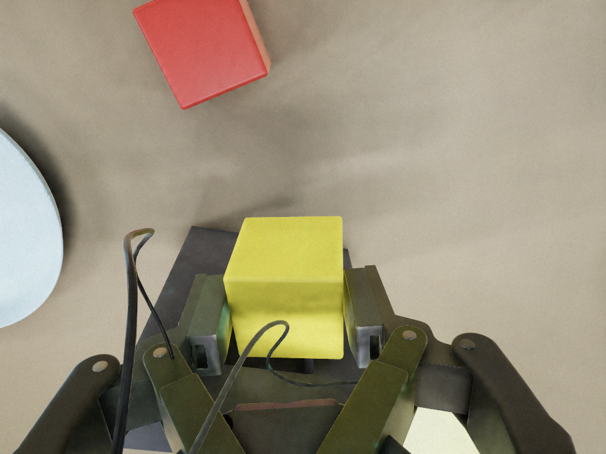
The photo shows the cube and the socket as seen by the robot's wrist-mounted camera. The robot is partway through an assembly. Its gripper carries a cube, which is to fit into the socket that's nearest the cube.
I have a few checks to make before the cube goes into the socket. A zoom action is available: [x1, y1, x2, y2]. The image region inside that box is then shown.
[170, 174, 450, 454]
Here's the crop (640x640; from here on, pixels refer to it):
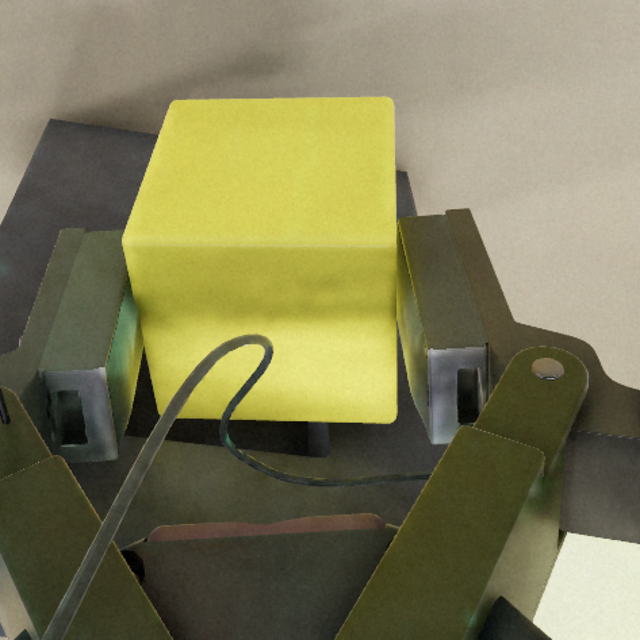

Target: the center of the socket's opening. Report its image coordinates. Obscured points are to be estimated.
(209, 356)

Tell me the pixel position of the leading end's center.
(286, 337)

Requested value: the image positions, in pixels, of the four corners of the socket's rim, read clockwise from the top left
(109, 271), (319, 299), (330, 459), (68, 429)

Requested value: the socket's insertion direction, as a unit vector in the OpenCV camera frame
[-0.18, 0.88, 0.45]

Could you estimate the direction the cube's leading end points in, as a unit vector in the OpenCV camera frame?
[0.06, 0.83, 0.55]

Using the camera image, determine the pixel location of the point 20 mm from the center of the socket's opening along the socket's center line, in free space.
(222, 286)

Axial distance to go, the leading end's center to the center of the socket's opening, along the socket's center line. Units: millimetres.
8.0 mm

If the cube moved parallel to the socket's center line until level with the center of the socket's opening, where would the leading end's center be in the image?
(280, 364)

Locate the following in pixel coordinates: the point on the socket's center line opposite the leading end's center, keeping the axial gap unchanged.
(214, 328)

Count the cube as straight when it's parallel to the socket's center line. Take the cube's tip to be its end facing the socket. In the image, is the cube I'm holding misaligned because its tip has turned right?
Yes

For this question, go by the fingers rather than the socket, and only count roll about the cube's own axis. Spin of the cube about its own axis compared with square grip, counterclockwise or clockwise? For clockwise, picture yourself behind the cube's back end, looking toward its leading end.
Clockwise

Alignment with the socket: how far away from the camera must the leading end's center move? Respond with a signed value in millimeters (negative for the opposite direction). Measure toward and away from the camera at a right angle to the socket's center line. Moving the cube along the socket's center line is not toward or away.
-2.0

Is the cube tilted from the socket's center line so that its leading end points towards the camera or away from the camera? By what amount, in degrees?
Away, 8°
